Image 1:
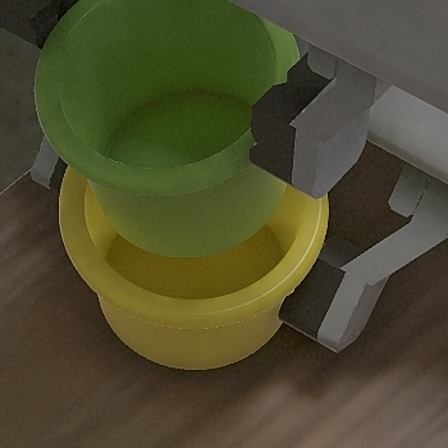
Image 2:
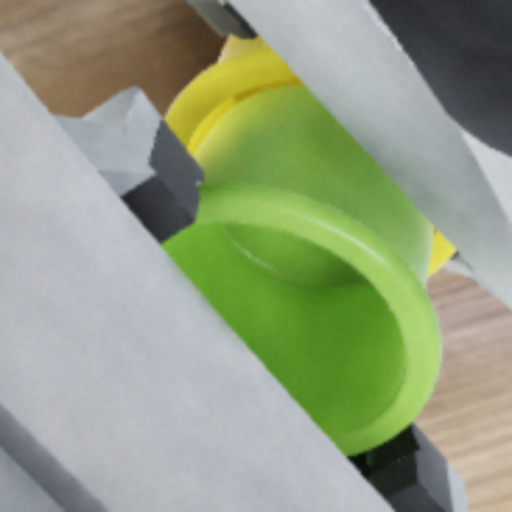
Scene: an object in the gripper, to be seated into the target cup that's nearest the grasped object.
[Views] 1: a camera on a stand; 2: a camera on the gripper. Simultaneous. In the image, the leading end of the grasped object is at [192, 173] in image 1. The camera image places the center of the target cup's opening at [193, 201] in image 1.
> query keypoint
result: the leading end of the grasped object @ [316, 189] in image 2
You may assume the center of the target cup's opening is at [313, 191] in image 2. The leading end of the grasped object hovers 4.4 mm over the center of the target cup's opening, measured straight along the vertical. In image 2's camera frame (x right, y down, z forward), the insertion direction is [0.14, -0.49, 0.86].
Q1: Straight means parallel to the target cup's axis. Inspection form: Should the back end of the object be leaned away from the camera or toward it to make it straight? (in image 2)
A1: The back end should be leaned 2° away from the camera.

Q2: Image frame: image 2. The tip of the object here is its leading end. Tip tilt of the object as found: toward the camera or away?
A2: As found, the tip is tilted 2° away from the camera.

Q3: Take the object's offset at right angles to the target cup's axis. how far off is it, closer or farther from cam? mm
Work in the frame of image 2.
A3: closer, 4.0 mm

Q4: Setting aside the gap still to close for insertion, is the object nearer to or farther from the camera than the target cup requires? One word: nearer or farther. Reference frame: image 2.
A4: nearer

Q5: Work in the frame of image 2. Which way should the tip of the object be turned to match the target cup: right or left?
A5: Left

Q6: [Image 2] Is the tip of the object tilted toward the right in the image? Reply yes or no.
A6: yes
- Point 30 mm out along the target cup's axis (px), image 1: [191, 124]
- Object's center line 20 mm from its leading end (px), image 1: [178, 121]
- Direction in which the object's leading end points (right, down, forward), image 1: [0.10, 0.46, 0.88]
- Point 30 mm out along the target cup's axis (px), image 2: [289, 316]
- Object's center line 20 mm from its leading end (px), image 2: [287, 266]
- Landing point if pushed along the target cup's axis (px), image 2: [319, 173]
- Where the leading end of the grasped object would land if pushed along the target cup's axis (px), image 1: [192, 184]
